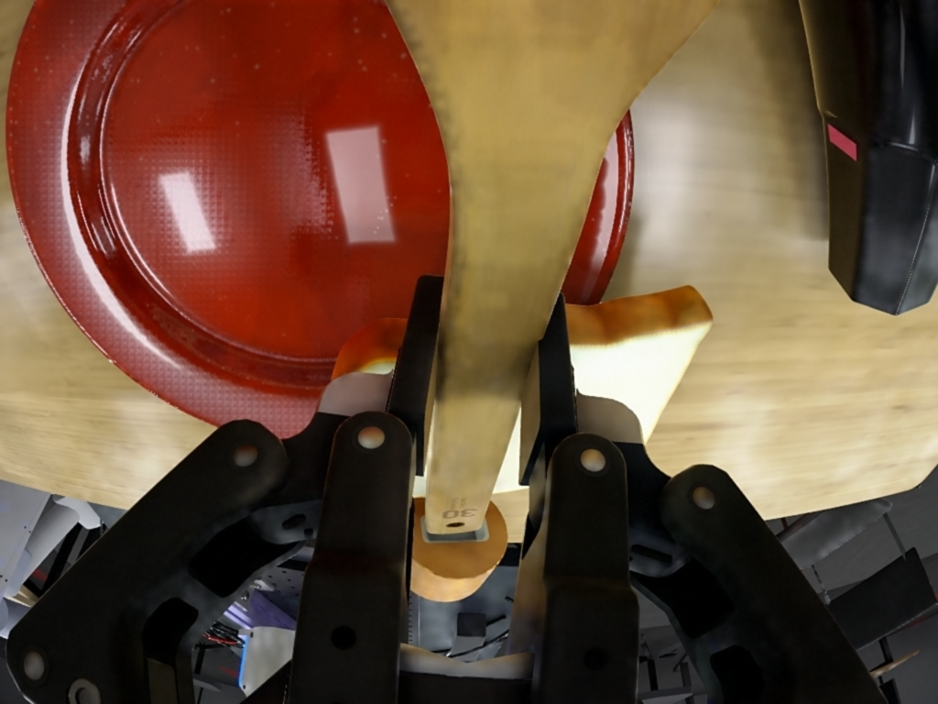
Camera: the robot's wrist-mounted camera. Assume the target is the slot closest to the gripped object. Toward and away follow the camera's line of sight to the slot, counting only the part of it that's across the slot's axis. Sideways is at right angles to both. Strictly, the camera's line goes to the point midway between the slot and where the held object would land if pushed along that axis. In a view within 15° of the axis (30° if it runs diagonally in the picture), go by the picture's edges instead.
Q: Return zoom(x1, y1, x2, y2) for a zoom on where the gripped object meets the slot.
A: zoom(400, 370, 650, 620)
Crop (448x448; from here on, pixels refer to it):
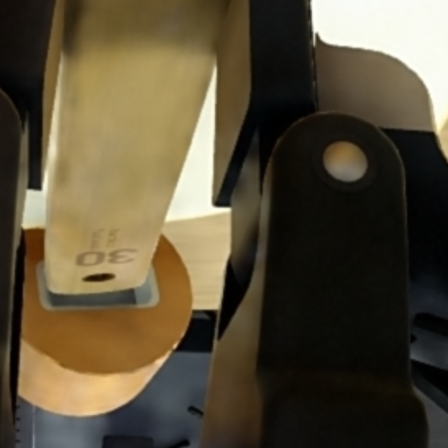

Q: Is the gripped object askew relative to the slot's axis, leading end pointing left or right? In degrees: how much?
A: 5 degrees right

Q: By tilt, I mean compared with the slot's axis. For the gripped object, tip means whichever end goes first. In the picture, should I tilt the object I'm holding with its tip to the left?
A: Yes

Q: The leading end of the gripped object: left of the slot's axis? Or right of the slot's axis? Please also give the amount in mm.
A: 1 mm left

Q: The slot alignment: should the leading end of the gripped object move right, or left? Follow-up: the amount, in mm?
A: 1 mm right

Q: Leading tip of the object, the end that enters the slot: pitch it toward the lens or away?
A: Toward the lens

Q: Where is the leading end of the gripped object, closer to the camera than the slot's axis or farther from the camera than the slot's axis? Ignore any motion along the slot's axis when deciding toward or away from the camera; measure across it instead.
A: closer

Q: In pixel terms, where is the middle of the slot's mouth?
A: (98, 283)

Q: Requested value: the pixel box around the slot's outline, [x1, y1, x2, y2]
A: [42, 261, 153, 307]

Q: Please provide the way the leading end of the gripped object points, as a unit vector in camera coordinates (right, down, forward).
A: [-0.08, 0.60, 0.80]

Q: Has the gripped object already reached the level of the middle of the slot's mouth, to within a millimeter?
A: no

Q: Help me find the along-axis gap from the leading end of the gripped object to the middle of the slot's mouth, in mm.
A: 14

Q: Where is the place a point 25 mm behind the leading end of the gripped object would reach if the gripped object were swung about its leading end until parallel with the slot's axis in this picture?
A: (119, 229)

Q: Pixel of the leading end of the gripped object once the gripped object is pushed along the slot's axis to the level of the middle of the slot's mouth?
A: (82, 303)

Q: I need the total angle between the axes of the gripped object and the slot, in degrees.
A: 16
